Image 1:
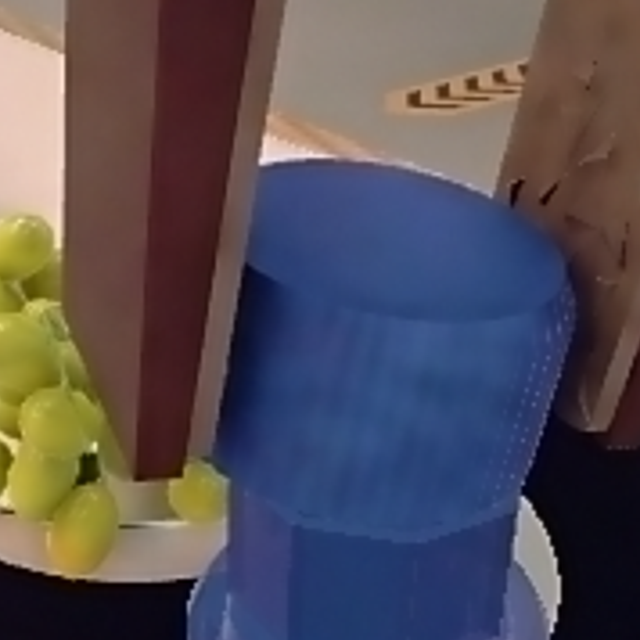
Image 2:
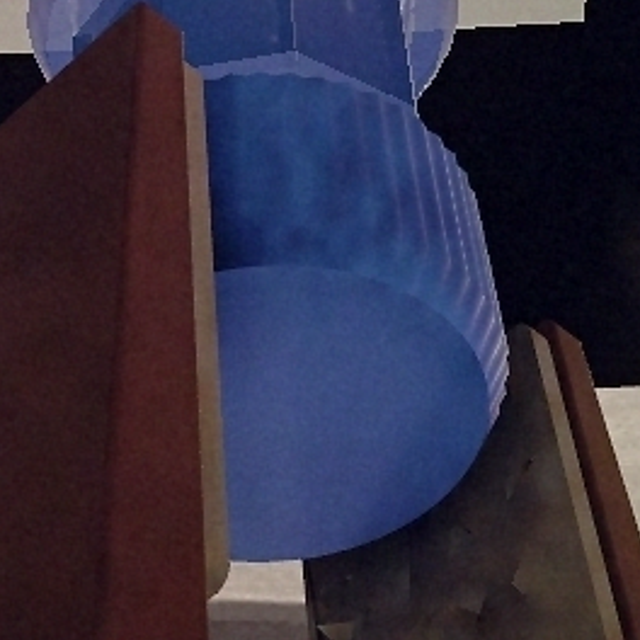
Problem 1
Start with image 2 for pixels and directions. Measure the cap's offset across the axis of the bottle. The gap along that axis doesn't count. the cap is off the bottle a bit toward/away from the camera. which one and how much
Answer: away, 2.9 mm

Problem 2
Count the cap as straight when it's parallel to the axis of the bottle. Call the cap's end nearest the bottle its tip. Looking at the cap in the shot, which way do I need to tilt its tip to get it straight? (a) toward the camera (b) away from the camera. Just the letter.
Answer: a

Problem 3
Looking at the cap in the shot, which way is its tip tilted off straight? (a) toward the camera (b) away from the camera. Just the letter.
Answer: b
